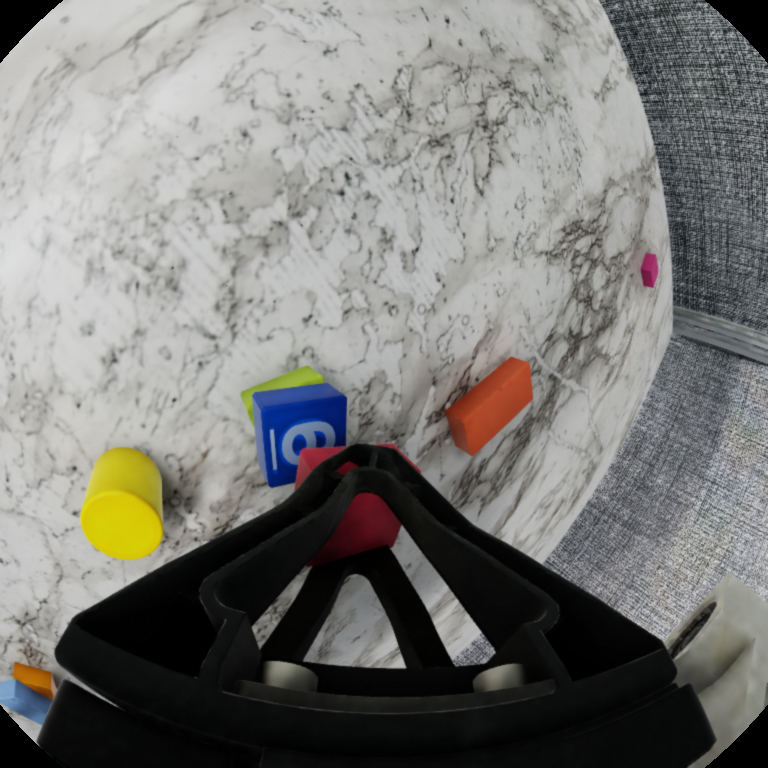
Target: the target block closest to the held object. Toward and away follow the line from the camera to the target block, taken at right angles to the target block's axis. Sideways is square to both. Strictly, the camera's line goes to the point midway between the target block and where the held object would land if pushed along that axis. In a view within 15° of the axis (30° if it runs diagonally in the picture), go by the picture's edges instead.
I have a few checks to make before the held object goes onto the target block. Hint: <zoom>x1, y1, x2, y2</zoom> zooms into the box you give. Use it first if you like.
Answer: <zoom>160, 320, 420, 580</zoom>
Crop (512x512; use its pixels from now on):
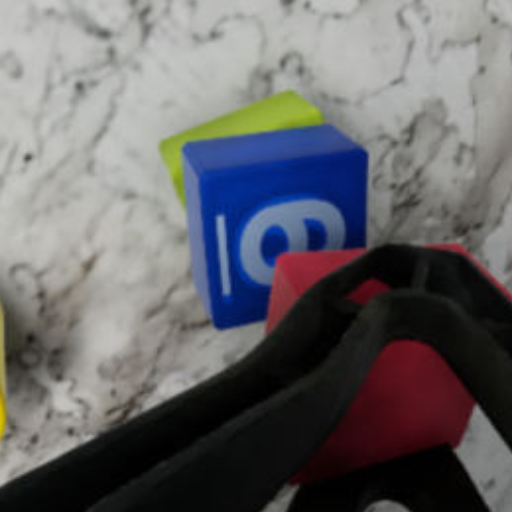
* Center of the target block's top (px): (290, 243)
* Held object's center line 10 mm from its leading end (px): (383, 373)
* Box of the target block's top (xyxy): [198, 147, 371, 335]
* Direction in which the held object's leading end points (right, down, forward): [-0.50, -0.39, 0.77]
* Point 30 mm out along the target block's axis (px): (371, 342)
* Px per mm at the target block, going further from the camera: 4.9
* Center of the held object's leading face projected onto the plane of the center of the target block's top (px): (303, 267)
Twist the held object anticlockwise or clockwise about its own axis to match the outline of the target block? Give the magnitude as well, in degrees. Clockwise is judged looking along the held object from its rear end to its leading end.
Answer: 9° anticlockwise
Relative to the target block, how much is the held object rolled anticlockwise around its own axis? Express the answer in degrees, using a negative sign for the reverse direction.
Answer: -9
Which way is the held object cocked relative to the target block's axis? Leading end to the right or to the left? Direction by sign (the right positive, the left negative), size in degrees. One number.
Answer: 4
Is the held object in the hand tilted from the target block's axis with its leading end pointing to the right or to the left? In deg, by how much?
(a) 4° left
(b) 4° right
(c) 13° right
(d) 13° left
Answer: b
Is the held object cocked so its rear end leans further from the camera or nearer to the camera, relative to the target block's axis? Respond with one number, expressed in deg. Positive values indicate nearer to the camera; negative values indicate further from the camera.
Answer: -4
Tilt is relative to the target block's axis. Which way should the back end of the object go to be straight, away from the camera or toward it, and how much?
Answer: Toward the camera, 4 degrees.
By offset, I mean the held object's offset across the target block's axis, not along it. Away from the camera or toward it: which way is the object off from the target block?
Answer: away
